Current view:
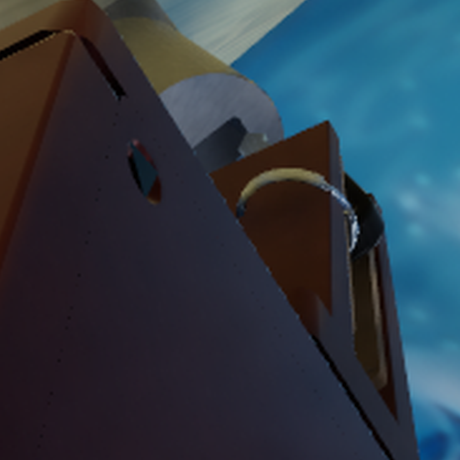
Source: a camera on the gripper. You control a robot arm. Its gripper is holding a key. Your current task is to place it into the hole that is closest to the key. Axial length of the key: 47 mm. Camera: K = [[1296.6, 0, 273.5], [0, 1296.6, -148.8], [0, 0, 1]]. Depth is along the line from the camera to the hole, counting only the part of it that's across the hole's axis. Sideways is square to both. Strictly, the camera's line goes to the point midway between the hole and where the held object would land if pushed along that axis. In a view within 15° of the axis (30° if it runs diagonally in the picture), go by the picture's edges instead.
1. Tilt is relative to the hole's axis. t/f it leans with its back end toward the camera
true
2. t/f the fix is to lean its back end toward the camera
false
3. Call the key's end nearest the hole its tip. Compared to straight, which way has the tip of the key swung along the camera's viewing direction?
Away from the camera
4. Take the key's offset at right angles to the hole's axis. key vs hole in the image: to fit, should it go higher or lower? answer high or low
low
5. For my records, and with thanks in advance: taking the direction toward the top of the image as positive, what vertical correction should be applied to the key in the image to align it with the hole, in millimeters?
-7.6 mm
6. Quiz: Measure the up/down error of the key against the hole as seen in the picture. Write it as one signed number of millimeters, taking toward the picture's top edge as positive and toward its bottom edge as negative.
+7.6 mm
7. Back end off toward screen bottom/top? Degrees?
Toward screen bottom, 10°
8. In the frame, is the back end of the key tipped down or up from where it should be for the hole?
down
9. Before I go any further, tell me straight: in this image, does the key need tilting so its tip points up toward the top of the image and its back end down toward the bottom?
No
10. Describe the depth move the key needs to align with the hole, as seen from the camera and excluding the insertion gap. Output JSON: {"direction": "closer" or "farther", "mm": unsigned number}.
{"direction": "closer", "mm": 2.3}
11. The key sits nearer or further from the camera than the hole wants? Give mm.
Further, 2.3 mm.
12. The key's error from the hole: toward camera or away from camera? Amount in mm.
Away from camera, 2.3 mm.
